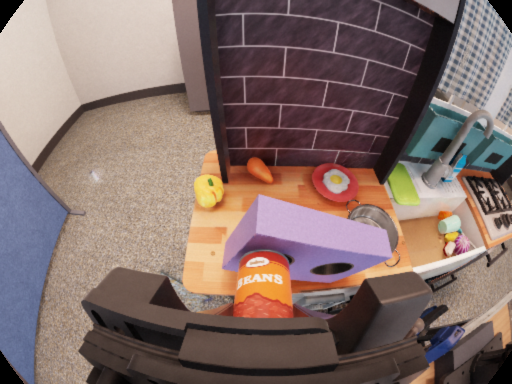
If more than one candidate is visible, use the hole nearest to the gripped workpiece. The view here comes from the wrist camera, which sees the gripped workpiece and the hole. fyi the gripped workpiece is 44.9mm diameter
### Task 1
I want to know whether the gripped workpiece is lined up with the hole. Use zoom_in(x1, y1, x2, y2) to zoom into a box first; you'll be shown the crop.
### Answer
zoom_in(190, 210, 330, 350)
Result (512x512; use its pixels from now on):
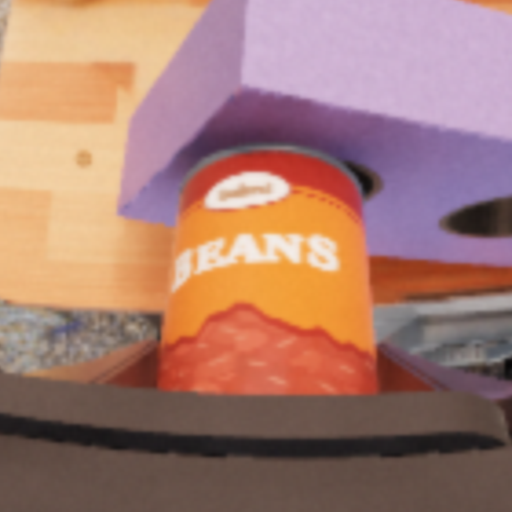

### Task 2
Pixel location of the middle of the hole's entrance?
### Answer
[286, 186]

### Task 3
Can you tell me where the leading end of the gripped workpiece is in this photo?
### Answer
[270, 203]

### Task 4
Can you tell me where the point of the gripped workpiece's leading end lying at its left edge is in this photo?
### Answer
[178, 200]

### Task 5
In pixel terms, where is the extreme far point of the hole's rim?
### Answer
[284, 210]

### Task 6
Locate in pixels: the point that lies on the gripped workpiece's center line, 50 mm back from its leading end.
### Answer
[266, 388]

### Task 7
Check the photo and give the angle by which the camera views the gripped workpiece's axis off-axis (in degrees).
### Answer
51 degrees

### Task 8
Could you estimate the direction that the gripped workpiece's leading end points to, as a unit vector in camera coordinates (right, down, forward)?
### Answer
[0.04, -0.50, 0.86]

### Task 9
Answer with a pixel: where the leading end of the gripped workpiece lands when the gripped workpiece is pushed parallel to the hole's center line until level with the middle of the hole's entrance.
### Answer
[272, 166]

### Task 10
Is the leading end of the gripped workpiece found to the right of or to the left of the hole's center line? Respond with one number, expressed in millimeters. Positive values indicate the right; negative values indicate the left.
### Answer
-4

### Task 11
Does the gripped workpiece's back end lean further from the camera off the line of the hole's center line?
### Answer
no

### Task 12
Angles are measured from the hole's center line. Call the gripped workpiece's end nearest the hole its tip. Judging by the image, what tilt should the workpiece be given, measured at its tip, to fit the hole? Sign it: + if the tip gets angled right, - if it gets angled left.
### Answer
2°

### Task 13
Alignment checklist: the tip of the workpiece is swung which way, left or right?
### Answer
left

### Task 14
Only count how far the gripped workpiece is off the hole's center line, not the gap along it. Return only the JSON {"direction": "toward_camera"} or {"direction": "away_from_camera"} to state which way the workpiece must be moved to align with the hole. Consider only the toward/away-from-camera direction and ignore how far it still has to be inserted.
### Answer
{"direction": "away_from_camera"}

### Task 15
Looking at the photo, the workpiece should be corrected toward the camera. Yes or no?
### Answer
No
